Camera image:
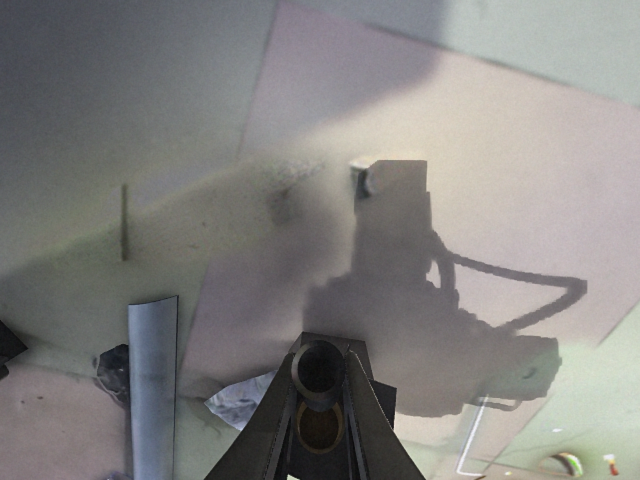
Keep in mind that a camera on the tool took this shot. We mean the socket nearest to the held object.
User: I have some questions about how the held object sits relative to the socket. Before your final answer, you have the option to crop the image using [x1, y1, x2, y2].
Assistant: [220, 280, 420, 480]
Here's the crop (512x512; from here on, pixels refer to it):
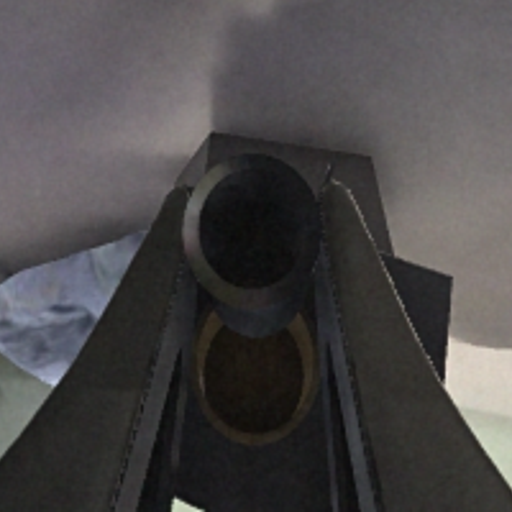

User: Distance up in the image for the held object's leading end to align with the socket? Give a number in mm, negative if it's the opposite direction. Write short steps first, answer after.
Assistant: Leading end at (256, 273), socket at (255, 356)
Gap along the axis ≈ 1.7 mm
Pushed straight in, it lands at (256, 276)
Its miss has a component of 80.0 px up in the image
Scale that way ≈ 7.07 px/mm
Offset = 80.0 / 7.07 = 11.3 mm
Final answer: -11.3

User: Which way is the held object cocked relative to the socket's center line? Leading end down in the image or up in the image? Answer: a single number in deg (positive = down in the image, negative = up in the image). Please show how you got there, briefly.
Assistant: Leading end at (256, 273)
30 mm back along its center line: (253, 234)
If it were straight, that would be at (260, 221)
The difference has a component of 13.4 px down in the image
At about 8.01 px/mm, that's 13.4 / 8.01 = 1.7 mm
Its tail end leans asin(1.7 / 30) = 3° that way, so its leading end points up in the image
Final answer: -3

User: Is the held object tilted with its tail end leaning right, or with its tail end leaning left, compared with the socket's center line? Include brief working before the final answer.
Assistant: Leading end at (256, 273)
30 mm back along its center line: (253, 234)
If it were straight, that would be at (260, 221)
The difference has a component of 7.6 px left
At about 7.27 px/mm, that's 7.6 / 7.27 = 1.0 mm
Its tail end leans asin(1.0 / 30) = 2° that way, so its leading end points right
Final answer: Left
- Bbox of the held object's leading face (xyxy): [205, 216, 308, 337]
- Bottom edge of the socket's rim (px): (255, 434)
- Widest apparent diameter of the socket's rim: 146 px
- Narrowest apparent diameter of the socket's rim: 116 px
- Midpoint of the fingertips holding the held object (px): (256, 210)
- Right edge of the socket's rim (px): (313, 356)
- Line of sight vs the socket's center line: 7°
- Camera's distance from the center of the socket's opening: 12.3 cm
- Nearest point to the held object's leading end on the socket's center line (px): (255, 354)
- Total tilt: 4°
